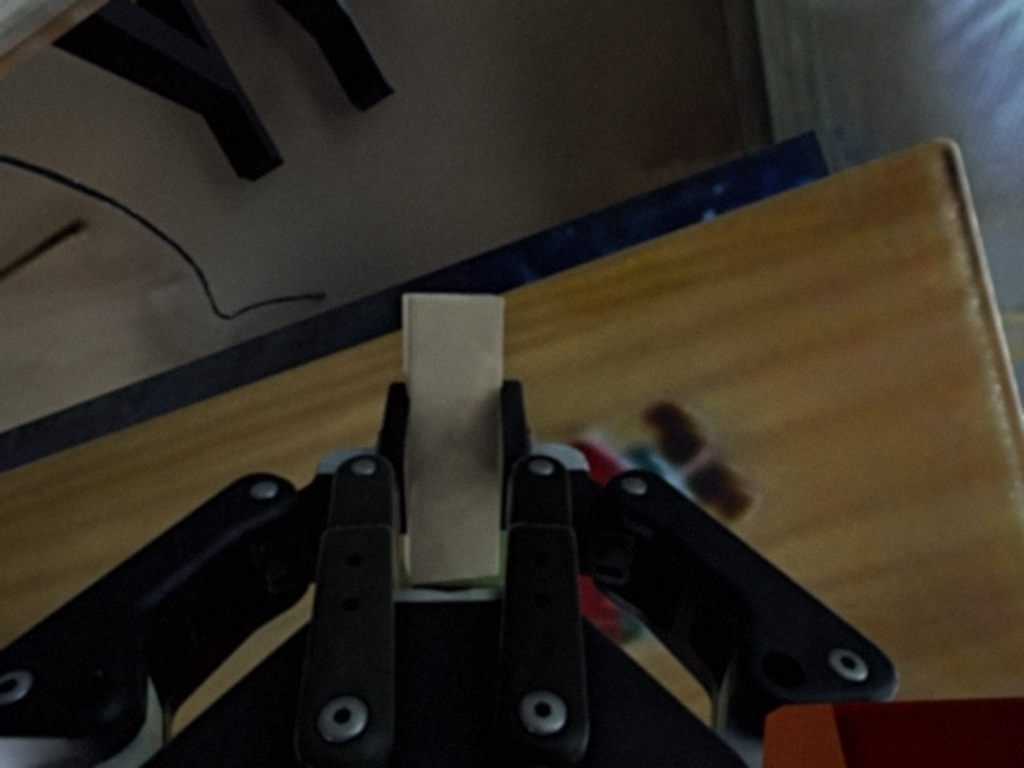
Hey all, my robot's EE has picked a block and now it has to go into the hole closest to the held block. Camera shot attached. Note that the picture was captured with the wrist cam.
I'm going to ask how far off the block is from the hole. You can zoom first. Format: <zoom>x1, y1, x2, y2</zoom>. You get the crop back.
<zoom>230, 200, 740, 710</zoom>
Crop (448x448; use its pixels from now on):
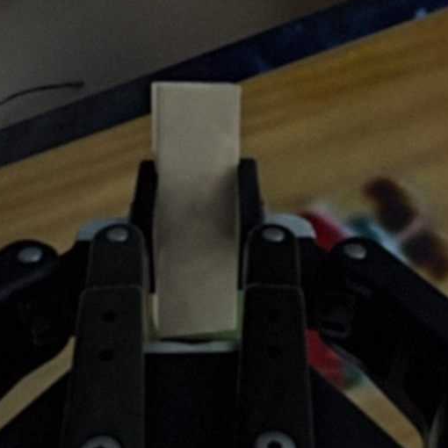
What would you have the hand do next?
Twist the block 17.9° clockwise, as seen from its rear end. Then guide it straight in.
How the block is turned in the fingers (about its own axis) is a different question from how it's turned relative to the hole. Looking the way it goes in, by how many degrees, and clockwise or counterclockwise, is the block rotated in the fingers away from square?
It's rotated 10.9° counterclockwise away from square.
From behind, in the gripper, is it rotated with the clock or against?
against
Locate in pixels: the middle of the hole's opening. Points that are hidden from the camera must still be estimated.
(195, 350)
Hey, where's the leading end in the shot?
(194, 324)
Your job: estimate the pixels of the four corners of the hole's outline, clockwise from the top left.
(160, 337), (237, 340), (233, 364), (149, 360)
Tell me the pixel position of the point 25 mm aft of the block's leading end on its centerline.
(194, 247)
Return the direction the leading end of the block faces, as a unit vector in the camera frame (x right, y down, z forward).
[-0.02, 0.99, 0.17]
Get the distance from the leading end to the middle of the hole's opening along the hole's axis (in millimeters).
9.0
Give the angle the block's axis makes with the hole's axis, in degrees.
1.6
